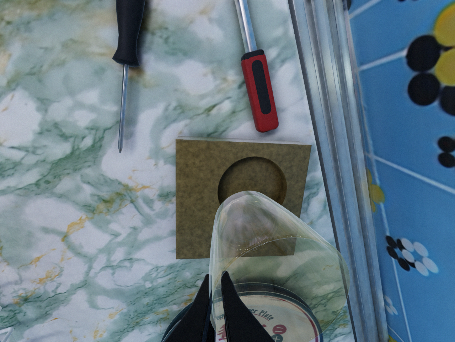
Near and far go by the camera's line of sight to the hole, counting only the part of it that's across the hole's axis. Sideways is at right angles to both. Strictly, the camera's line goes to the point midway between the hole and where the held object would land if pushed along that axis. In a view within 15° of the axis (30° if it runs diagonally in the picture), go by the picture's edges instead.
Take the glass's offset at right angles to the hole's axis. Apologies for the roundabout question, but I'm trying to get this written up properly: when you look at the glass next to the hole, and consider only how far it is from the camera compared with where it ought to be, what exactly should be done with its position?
Move it closer to the camera

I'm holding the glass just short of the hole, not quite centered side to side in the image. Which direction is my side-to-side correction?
Rightward.

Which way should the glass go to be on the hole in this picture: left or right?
right

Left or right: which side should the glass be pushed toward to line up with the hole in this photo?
right
